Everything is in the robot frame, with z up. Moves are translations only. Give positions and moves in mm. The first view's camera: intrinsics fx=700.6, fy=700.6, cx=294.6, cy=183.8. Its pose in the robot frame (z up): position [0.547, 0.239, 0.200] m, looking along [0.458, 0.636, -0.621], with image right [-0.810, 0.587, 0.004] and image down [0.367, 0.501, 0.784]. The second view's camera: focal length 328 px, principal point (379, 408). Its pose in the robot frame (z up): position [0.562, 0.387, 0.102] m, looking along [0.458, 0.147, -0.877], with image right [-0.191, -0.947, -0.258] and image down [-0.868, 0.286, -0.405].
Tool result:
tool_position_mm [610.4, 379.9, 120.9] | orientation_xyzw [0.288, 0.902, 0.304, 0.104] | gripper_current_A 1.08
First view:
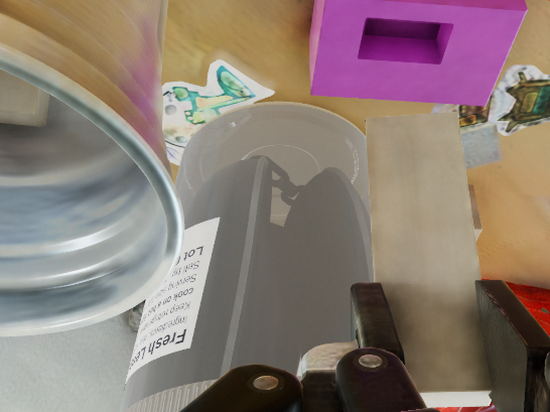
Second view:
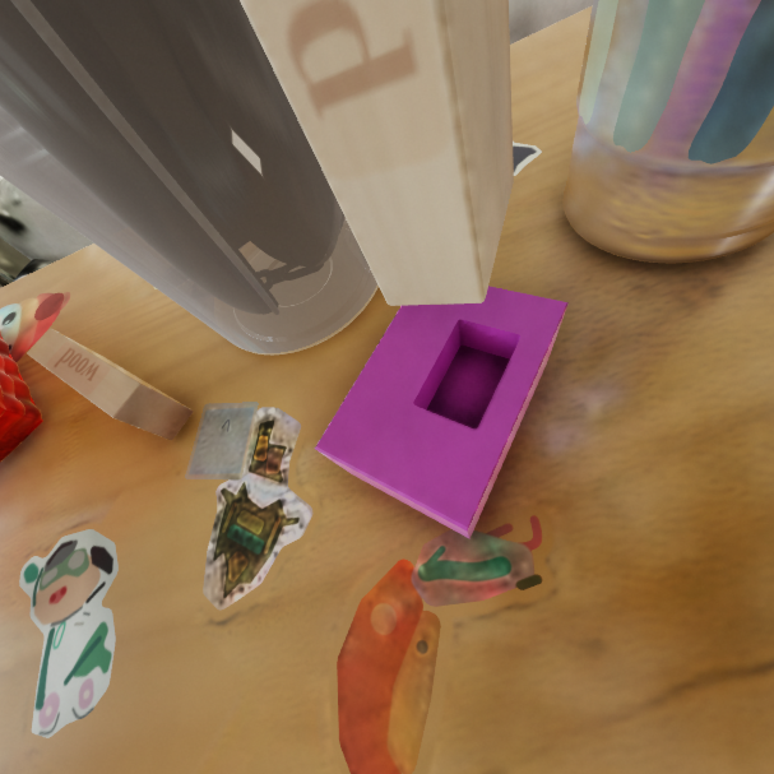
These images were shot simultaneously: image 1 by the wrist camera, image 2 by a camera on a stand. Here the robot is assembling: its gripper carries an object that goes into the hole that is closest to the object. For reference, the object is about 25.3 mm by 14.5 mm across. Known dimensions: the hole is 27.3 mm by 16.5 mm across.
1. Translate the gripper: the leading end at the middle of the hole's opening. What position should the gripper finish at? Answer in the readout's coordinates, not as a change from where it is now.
[607.9, 379.3, 85.6]

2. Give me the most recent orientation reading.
[0.288, 0.902, 0.304, 0.104]

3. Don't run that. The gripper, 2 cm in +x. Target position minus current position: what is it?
[20.0, 0.0, 0.0]
